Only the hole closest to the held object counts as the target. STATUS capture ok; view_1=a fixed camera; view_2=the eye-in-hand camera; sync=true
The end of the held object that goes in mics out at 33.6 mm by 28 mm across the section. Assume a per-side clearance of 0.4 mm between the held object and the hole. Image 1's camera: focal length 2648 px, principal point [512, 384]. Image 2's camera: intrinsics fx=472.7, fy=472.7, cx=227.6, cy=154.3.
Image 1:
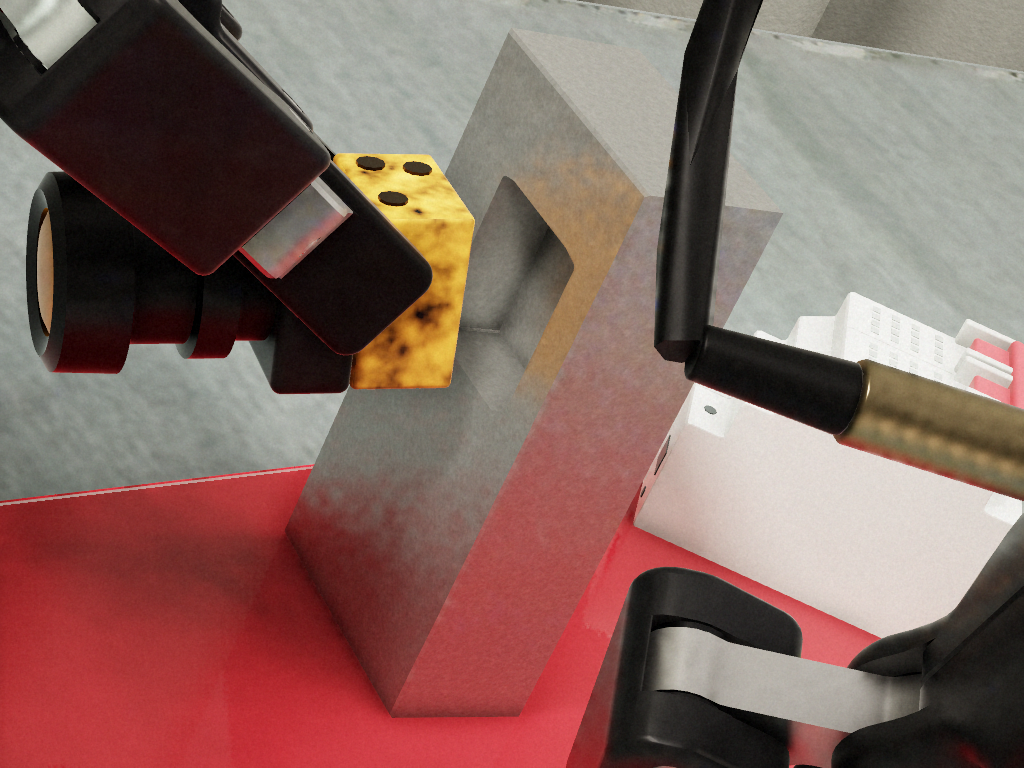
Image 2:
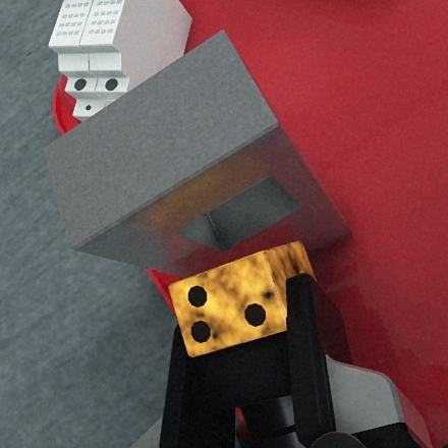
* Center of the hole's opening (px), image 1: [502, 295]
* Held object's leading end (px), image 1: [441, 270]
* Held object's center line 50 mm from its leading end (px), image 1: [161, 270]
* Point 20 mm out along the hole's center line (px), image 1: [407, 286]
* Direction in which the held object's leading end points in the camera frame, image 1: [0.94, -0.02, 0.33]
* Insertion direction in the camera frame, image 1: [0.82, 0.06, 0.57]
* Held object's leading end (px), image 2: [239, 260]
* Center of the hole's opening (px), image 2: [243, 218]
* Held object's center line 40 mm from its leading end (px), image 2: [291, 414]
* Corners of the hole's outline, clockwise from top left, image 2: [172, 231], [270, 173], [302, 207], [223, 252]
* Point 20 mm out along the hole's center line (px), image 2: [275, 283]
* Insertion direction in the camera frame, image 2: [-0.40, -0.79, 0.47]
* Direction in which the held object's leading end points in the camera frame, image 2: [-0.32, -0.92, 0.24]
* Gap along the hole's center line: 10 mm
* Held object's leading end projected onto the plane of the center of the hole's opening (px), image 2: [224, 229]
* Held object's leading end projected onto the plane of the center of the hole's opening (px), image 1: [488, 275]
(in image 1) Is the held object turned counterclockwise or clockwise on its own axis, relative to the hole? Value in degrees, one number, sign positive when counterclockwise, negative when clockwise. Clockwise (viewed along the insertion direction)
9
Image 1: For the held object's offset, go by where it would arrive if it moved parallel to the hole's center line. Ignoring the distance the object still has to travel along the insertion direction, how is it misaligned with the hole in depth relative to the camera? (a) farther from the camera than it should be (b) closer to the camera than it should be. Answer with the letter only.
a
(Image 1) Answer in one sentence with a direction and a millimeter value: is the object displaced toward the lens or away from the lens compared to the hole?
It is displaced 5 mm away from the lens.
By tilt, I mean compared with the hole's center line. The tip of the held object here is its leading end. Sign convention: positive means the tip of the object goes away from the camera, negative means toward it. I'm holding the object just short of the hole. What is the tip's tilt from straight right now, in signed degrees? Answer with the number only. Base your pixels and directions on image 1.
-15
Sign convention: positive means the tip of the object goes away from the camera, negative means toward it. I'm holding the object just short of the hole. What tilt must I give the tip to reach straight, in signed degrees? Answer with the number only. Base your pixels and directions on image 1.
15
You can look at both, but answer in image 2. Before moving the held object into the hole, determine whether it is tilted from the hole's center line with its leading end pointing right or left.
Right
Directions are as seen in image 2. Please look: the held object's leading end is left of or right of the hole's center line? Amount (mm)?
Left, 6 mm
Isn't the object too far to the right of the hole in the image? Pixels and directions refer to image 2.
No
